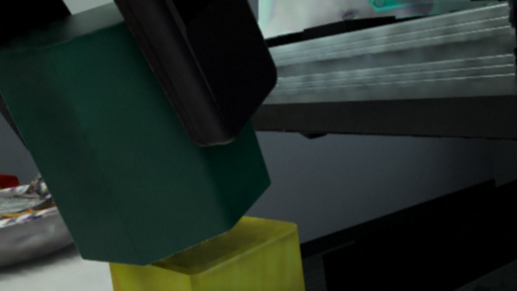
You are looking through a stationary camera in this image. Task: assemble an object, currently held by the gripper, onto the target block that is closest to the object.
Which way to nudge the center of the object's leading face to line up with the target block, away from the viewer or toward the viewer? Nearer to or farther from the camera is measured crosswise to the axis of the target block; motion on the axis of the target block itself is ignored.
Away
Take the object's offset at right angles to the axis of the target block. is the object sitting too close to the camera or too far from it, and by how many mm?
too close to the camera, 5.1 mm
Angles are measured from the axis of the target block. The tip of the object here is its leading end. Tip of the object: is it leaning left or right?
Right.
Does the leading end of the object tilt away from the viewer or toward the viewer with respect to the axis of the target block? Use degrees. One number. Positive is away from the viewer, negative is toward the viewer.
13
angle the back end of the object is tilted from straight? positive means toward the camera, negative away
+13°
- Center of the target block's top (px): (202, 235)
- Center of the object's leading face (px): (176, 204)
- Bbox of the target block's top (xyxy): [102, 210, 301, 272]
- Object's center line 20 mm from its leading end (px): (140, 116)
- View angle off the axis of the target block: 74 deg
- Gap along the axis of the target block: 8.8 mm
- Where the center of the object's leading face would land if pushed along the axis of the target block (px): (182, 246)
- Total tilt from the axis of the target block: 18 deg
